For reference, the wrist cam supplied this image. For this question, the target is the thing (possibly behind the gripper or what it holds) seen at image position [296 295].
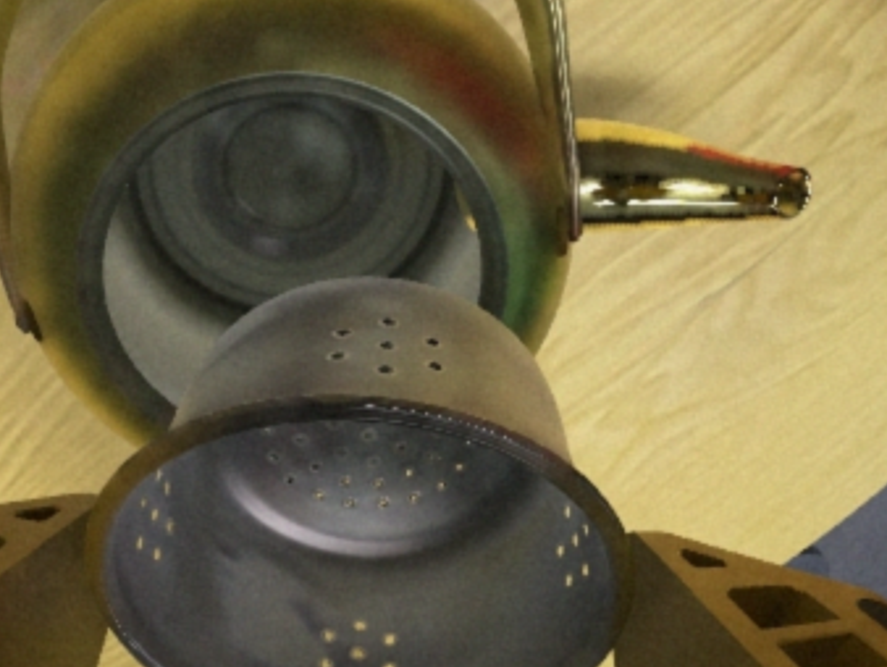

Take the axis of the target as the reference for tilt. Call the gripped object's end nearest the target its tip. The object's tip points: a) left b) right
b
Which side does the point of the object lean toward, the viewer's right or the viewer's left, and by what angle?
The viewer's right, 9°
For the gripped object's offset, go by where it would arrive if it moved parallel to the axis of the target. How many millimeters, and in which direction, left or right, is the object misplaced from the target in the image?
10.3 mm, right
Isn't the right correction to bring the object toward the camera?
Yes
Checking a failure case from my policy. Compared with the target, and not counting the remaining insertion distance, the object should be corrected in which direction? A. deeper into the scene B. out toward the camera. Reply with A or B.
B
